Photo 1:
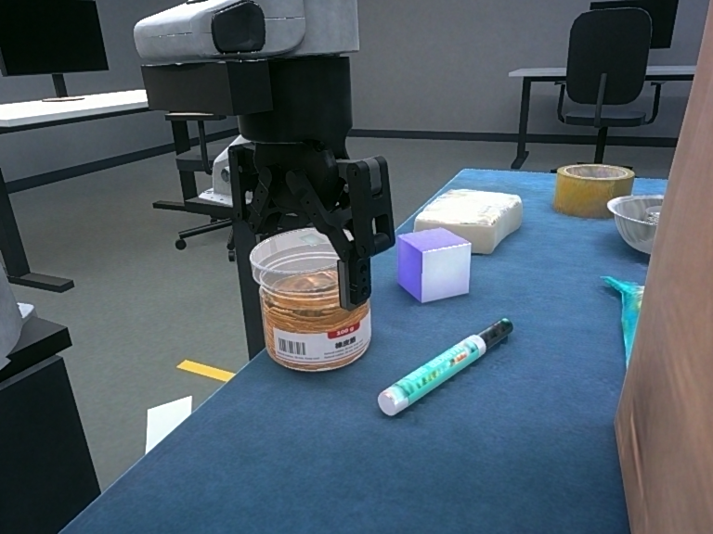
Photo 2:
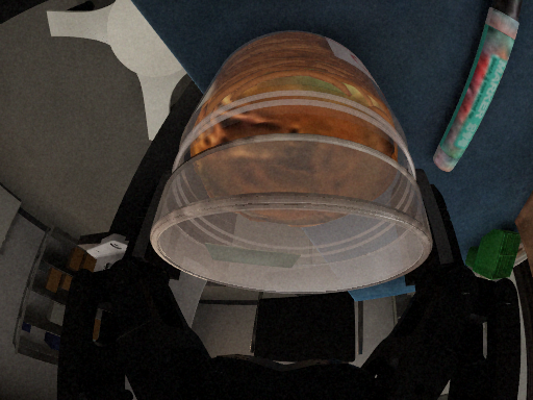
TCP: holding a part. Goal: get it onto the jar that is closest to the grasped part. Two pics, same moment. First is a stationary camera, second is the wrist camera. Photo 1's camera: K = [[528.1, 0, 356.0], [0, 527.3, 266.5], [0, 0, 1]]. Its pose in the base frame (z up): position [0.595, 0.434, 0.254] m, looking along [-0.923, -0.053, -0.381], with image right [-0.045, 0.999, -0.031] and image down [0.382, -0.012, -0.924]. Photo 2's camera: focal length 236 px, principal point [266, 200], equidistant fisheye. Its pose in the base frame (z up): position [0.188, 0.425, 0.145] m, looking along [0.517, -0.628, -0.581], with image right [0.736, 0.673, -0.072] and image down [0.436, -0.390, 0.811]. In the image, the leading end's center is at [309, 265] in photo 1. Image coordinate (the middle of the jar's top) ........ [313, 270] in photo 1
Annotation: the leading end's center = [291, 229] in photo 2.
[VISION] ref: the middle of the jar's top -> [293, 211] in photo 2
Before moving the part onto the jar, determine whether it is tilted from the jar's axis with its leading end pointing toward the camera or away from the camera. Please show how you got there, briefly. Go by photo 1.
Leading end at [309, 265]
10 mm back along its center line: [307, 253]
If it were straight, that would be at [308, 253]
The difference has a component of 0.2 px toward the camera
At about 0.48 px/mm, that's 0.2 / 0.48 = 0.4 mm
Its tail end leans asin(0.4 / 10) = 2° that way, so its leading end points away from the camera
Answer: away

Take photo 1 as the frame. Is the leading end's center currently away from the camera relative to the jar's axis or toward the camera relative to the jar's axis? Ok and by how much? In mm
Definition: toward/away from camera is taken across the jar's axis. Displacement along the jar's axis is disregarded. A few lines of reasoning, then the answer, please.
Photo 1: leading end at [309, 265], jar at [313, 270]
Photo 2: leading end at [291, 229], jar at [293, 211]
Let g be the gap along the axis, d the offset away from photo 1's camera, and s the offset to the right in photo 1
s ≈ -2.9 mm
In photo 1 it looks 3.9 mm out along the axis: 0.92 g + 0.38 d = 3.9
In photo 2 it looks -0.6 mm across the axis (right is positive): -0.78 d + 0.63 s = -0.6
Solving: g = 4.9 mm, d = -1.6 mm
Answer: toward, 1.6 mm

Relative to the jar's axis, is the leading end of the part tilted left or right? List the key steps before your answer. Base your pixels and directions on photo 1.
Leading end at [309, 265]
10 mm back along its center line: [307, 253]
If it were straight, that would be at [308, 253]
The difference has a component of 0.9 px left
At about 1.38 px/mm, that's 0.9 / 1.38 = 0.7 mm
Its tail end leans asin(0.7 / 10) = 4° that way, so its leading end points right
Answer: right

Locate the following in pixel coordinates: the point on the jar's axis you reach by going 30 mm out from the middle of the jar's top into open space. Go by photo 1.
[311, 232]

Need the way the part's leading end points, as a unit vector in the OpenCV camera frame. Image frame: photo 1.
[0.09, 0.90, 0.42]

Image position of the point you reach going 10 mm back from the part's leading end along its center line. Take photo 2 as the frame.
[290, 258]

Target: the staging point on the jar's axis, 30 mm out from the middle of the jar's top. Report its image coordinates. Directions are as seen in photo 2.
[291, 304]

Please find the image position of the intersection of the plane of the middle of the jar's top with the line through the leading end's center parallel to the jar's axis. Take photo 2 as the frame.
[291, 216]

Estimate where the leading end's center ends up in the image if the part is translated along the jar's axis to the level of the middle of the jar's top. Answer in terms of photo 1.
[309, 271]

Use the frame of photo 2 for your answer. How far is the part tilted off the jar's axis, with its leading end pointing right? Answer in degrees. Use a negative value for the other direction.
1
